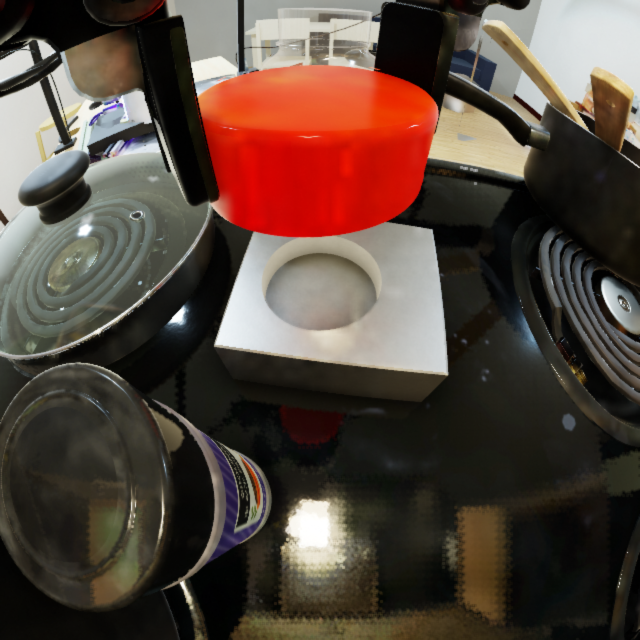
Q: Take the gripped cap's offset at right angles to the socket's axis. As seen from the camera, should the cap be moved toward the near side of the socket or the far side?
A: far
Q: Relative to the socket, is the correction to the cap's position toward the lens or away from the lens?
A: Away from the lens
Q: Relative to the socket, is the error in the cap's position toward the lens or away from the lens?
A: Toward the lens
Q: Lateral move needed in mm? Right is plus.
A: 3.6 mm
